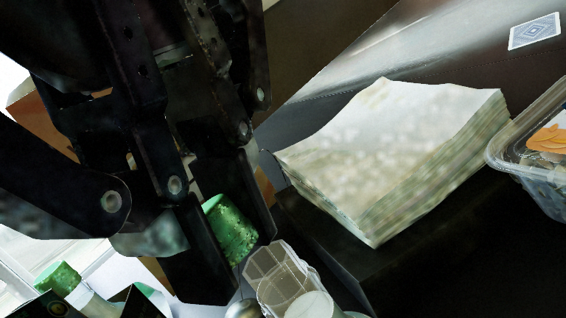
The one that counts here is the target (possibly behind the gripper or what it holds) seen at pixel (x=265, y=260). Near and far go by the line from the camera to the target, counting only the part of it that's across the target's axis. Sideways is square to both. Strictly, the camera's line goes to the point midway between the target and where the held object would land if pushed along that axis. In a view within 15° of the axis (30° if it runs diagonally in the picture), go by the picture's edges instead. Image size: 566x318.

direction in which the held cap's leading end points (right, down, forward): [0.62, 0.77, 0.17]
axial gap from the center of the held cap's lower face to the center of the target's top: 8.9 mm
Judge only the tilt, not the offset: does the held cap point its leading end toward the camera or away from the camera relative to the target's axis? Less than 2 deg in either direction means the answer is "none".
toward
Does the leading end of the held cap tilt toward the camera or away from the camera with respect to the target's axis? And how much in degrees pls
toward, 13 deg
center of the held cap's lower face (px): x=231, y=256
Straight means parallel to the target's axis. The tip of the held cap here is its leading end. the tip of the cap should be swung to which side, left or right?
left
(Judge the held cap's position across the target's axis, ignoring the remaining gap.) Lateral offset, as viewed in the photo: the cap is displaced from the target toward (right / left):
Left
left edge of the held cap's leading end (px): x=204, y=281
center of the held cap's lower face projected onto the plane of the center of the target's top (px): x=245, y=273
